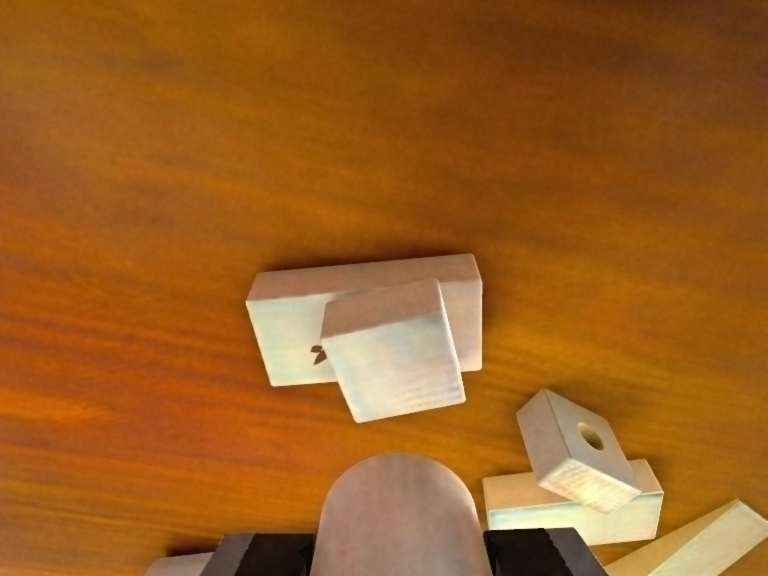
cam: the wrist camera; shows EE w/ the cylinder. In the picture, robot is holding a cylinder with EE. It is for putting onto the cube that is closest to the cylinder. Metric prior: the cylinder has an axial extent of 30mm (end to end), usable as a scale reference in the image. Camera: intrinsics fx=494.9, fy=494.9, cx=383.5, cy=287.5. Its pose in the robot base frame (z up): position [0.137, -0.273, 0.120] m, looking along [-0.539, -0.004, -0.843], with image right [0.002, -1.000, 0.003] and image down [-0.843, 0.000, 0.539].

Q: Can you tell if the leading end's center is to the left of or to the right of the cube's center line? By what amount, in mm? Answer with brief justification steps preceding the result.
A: Leading end at [398, 521], cube at [395, 372]
Gap along the axis ≈ 35.6 mm
Pushed straight on, it lands at [394, 386]
Its miss has a component of 1.6 px to the left
Scale that way ≈ 4.08 px/mm
Offset = 1.6 / 4.08 = 0.4 mm
Answer: Left, 0.4 mm
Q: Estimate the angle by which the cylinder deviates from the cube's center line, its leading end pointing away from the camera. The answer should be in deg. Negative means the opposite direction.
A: 19
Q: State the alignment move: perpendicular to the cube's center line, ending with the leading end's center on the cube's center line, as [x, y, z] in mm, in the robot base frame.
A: [4.7, -0.2, 0.0]
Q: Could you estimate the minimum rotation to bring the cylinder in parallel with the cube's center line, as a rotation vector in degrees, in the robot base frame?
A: [1, -19, 0]
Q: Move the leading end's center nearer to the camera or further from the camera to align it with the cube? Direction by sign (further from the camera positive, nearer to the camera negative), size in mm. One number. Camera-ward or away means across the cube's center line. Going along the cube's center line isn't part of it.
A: -4.7
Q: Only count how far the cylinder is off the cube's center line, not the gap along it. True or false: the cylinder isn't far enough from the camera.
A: False
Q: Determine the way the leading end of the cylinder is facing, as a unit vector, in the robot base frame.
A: [-0.33, -0.01, -0.94]
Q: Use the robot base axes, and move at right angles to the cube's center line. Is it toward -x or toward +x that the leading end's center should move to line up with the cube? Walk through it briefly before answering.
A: Move to the right ≈ 0.4 mm, along [0.04, -1.00, 0.00]
Move further from the camera ≈ -4.7 mm, along [-1.00, -0.04, 0.00]
x: 0.4 × 0.04 + -4.7 × -1.0 = 4.7 mm
Answer: +x
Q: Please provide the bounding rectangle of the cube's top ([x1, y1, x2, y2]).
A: [317, 310, 467, 425]
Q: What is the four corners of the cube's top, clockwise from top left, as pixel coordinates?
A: [317, 338], [443, 310], [467, 403], [355, 425]
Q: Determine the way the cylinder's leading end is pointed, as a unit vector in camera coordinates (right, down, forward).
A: [0.01, -0.23, 0.97]
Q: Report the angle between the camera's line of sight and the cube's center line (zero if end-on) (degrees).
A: 42°
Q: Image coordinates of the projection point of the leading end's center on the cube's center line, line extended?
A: [400, 505]
